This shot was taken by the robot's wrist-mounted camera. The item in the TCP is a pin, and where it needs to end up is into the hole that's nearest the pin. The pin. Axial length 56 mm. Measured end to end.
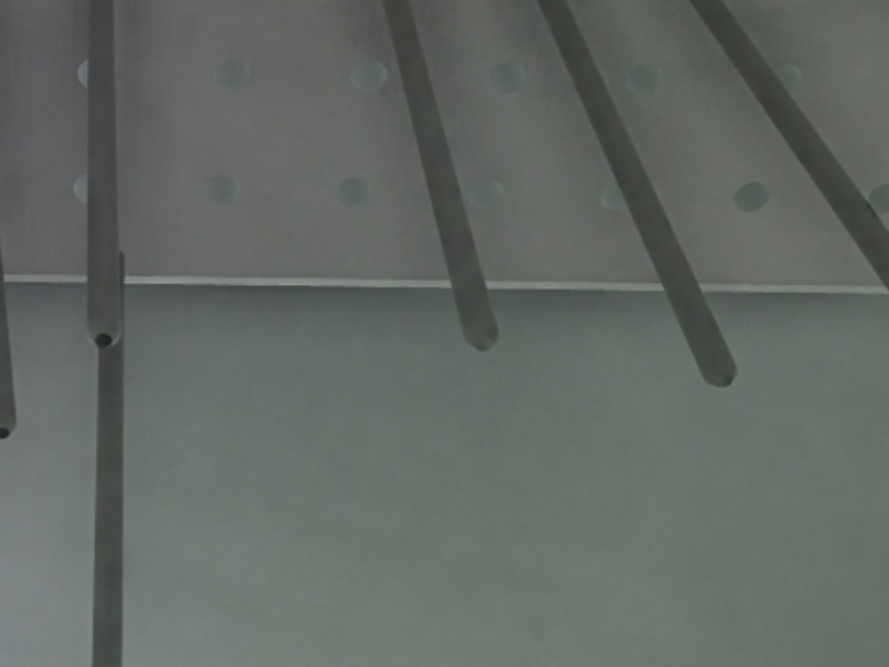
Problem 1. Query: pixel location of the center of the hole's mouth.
(90, 188)

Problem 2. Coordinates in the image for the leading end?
(112, 252)

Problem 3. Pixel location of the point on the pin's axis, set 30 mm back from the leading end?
(108, 588)

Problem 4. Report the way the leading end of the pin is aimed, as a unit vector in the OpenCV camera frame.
[0.05, -0.67, 0.74]

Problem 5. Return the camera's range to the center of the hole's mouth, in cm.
14.2 cm

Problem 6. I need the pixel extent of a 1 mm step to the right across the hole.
13.2

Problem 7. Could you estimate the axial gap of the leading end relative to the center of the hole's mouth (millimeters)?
12.6 mm

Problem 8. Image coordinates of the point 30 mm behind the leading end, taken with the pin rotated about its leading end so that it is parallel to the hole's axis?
(117, 540)

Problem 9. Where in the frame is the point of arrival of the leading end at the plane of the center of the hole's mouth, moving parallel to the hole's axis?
(111, 161)

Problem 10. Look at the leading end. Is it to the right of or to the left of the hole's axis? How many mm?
right, 1.5 mm

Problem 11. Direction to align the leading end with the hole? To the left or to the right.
left

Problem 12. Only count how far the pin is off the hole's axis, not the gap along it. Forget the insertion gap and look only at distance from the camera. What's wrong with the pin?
Too close to the camera.

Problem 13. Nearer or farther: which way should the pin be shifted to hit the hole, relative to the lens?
Farther

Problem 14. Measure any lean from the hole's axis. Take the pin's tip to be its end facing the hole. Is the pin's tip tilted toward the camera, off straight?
Yes.

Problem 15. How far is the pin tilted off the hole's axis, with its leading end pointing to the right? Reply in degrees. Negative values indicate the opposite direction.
1
